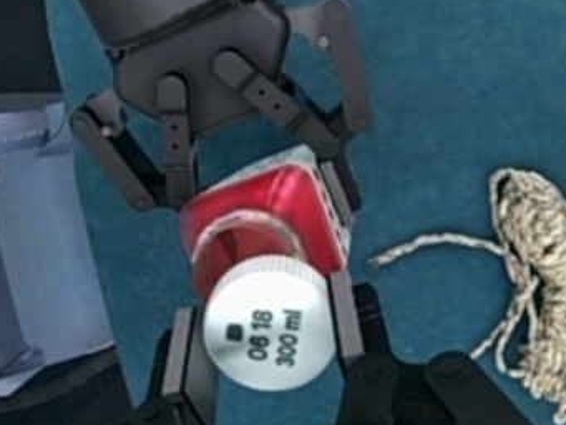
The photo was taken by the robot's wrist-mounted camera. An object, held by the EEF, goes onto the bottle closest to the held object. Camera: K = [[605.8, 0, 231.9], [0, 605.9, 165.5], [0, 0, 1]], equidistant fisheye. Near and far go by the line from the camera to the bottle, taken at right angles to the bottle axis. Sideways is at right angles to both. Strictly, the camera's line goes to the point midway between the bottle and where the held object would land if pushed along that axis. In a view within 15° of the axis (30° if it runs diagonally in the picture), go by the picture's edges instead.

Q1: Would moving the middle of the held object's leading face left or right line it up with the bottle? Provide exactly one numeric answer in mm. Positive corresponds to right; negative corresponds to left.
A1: -15.4
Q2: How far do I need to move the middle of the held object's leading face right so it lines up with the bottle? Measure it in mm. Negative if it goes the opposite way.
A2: -15.4
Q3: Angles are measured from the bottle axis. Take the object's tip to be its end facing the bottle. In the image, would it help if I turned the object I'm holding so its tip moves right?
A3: Yes
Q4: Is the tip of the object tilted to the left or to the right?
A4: The tip is tilted to the left.
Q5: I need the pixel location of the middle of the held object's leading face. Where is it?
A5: [274, 311]
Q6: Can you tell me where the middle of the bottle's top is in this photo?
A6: [248, 266]
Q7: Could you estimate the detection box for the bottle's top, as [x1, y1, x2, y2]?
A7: [192, 209, 306, 320]
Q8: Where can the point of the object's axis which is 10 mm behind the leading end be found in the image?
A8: [271, 325]
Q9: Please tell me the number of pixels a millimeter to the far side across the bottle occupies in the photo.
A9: 2.6
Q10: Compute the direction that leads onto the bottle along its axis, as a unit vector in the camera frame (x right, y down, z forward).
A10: [0.23, -0.12, 0.97]
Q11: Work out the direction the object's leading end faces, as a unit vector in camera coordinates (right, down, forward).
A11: [0.14, -0.21, 0.97]
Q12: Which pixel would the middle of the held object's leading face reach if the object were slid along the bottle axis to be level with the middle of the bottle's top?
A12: [286, 283]
